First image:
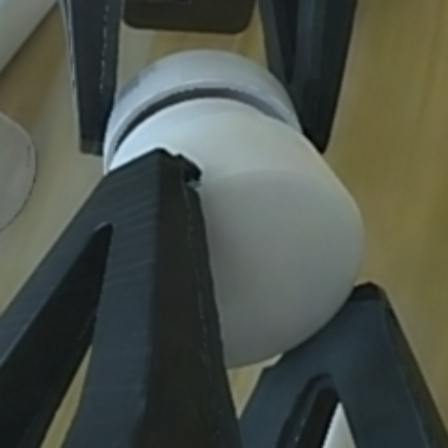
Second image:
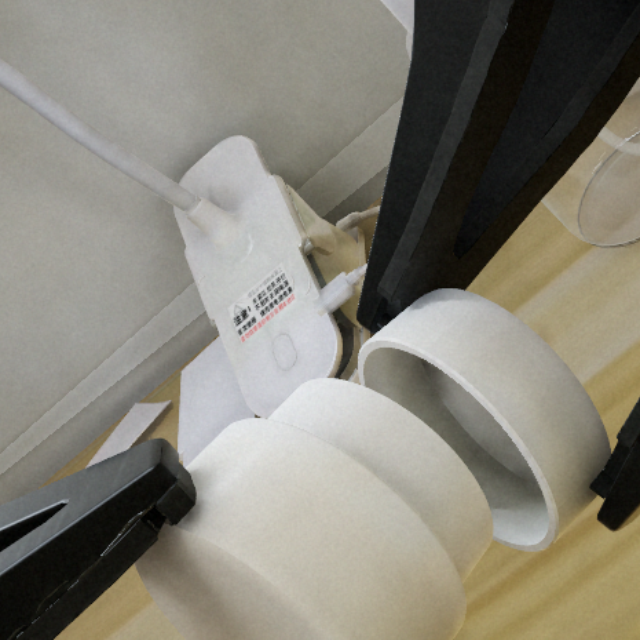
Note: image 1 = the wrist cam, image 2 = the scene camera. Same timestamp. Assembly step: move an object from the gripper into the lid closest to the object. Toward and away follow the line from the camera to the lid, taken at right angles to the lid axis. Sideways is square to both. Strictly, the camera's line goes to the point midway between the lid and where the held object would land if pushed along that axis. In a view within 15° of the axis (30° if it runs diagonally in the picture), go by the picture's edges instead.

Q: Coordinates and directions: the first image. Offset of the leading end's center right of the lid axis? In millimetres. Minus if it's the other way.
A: -1.2

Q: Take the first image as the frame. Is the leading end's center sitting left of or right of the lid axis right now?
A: Left

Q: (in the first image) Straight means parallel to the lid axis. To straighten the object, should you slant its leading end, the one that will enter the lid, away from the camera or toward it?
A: toward

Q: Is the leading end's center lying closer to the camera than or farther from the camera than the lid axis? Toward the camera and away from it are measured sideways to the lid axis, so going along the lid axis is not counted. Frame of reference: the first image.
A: Closer

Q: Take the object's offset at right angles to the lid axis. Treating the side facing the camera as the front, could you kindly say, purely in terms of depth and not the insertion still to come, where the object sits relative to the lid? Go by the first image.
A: In front of it

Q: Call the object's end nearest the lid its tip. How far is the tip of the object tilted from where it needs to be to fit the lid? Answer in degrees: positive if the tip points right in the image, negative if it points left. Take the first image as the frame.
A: -10°

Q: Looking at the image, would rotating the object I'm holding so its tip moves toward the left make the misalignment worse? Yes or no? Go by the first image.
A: Yes
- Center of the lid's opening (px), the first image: x=206, y=168
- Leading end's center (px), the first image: x=200, y=183
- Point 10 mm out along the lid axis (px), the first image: x=211, y=206
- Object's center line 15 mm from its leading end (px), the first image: x=227, y=240
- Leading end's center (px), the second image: x=388, y=472
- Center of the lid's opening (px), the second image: x=451, y=448
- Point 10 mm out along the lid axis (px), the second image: x=393, y=504
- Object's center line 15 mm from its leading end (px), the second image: x=305, y=572
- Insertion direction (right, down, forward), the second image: [0.64, -0.55, 0.53]
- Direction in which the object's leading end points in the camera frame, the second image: [0.50, -0.57, 0.65]
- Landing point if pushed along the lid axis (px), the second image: x=440, y=424
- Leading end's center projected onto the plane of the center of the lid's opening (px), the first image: x=195, y=150

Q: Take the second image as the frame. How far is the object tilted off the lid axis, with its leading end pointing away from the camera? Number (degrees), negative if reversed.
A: 8

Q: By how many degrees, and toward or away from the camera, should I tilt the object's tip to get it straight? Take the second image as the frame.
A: 8 degrees, toward the camera.
